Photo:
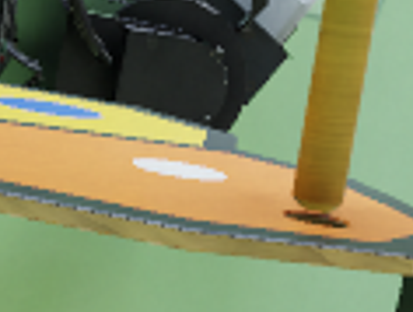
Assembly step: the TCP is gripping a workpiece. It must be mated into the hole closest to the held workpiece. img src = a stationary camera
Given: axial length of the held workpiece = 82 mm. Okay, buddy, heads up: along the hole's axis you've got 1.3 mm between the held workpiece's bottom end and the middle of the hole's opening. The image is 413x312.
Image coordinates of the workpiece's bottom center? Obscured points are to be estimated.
x=315, y=208

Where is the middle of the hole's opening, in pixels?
x=316, y=219

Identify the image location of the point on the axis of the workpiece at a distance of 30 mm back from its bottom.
x=349, y=12

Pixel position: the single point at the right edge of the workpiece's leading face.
x=341, y=213

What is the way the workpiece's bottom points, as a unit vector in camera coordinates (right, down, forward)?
[-0.17, 0.98, 0.12]

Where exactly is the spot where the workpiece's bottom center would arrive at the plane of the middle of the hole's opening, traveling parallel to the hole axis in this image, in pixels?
x=314, y=217

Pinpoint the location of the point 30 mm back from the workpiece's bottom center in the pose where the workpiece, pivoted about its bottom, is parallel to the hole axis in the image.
x=351, y=13

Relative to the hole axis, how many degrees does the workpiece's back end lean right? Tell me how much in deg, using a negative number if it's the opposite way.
-0.7

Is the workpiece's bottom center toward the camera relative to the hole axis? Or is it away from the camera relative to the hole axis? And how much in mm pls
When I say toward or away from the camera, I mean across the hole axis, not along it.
Hard to tell from this view: somewhere between 6 mm toward and 7 mm away. A closer look or another angle would help.
